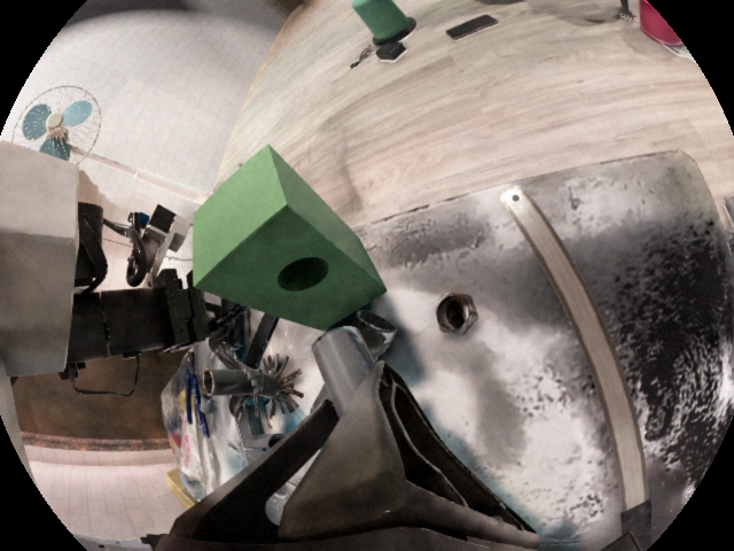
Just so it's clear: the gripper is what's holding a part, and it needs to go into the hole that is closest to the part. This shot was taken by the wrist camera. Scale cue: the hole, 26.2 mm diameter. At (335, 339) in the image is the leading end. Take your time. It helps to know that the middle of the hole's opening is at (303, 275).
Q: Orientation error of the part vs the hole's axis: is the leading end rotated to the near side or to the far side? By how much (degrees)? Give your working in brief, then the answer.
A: If it were straight, the part would be seen about 71° from end-on
It's seen about 63° from end-on
Its tail end leans 71 - 63 = 8° to the near side, so its leading end points to the far side
Final answer: Far side, 8°
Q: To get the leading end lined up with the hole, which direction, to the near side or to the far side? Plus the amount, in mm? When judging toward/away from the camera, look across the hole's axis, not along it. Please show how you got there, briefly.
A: Leading end at (335, 339), hole at (303, 275)
Gap along the axis ≈ 36.1 mm
Pushed straight in, it lands at (309, 273)
Its miss has a component of 0.8 px to the far side
Scale that way ≈ 1.15 px/mm
Offset = 0.8 / 1.15 = 0.7 mm
Final answer: Near side, 0.7 mm
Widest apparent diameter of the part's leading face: 51 px
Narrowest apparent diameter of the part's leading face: 23 px
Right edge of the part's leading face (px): (358, 329)
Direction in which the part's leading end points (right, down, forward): [-0.41, -0.70, 0.58]
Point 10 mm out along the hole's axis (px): (309, 291)
